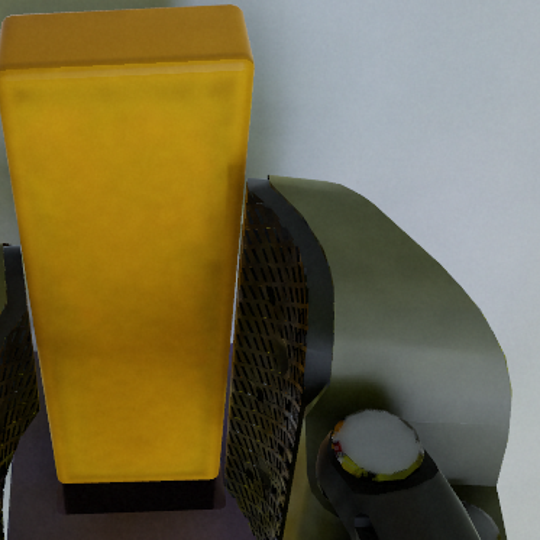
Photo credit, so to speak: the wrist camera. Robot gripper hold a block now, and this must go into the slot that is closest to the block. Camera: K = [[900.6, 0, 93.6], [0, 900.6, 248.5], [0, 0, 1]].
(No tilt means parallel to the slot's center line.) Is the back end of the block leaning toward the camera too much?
Yes
